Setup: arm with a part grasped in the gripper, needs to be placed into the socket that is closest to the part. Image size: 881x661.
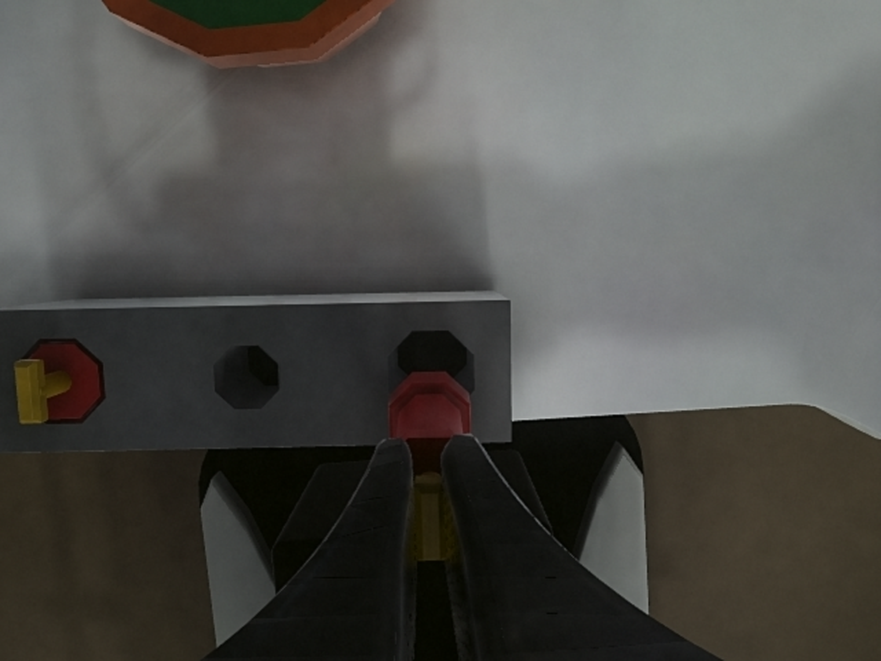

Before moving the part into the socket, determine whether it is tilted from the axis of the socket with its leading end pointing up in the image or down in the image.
Up
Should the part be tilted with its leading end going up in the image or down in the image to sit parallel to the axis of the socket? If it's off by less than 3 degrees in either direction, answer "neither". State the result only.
Down
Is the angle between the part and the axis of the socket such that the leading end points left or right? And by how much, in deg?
Left, 0.6 degrees
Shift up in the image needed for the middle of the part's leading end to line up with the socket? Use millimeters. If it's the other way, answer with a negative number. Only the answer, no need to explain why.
7.8
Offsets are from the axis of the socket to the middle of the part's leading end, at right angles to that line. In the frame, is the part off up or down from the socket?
down
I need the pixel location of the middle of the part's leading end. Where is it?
(429, 407)
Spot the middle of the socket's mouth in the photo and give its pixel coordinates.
(431, 373)
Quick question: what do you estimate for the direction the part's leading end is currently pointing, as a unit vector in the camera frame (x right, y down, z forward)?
[-0.02, -0.25, 0.97]
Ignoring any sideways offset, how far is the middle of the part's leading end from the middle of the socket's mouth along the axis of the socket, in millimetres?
Can't tell exactly when looking along the axis: roughly 0 to 10 mm. A look from the side would help.
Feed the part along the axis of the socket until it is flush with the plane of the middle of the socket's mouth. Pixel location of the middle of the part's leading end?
(429, 404)
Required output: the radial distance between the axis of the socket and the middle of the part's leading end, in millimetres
7.8 mm
